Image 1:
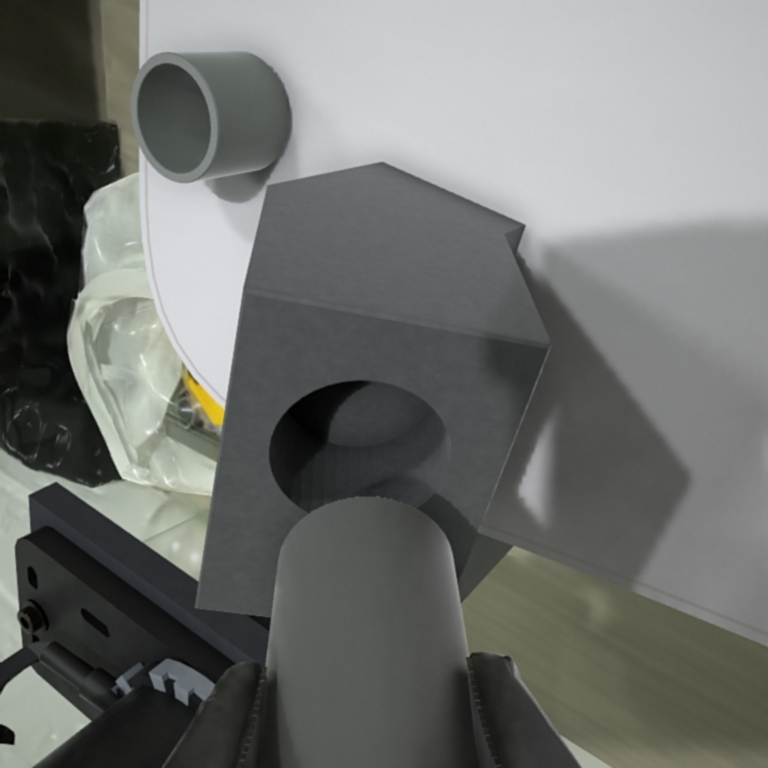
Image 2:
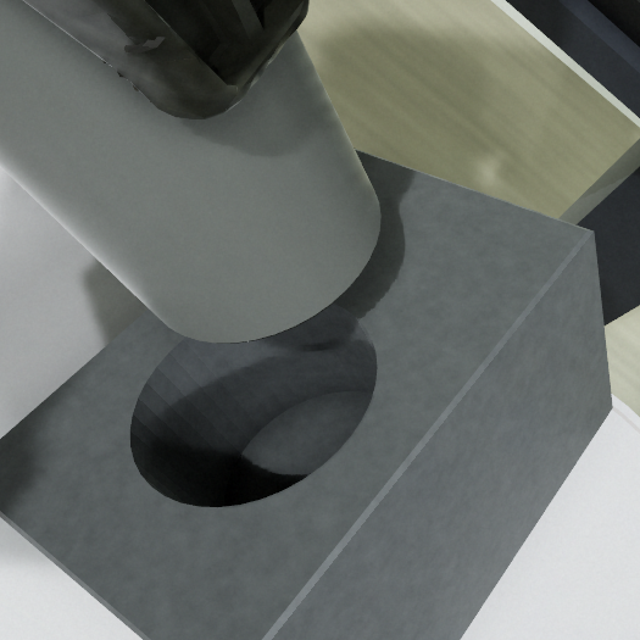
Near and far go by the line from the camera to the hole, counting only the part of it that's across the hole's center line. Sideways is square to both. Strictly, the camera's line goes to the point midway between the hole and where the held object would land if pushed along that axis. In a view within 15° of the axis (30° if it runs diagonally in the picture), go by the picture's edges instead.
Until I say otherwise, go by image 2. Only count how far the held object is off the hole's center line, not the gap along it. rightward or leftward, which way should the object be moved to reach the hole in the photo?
leftward

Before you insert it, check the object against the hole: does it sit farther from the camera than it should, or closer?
Farther

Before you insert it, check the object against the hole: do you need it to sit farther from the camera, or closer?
Closer

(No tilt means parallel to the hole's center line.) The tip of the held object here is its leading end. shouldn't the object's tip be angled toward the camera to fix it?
yes

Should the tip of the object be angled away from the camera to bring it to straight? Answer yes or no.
no

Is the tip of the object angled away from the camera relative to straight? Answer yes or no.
yes

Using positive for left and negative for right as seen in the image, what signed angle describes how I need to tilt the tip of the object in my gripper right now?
4°

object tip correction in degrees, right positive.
-4

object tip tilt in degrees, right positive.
4
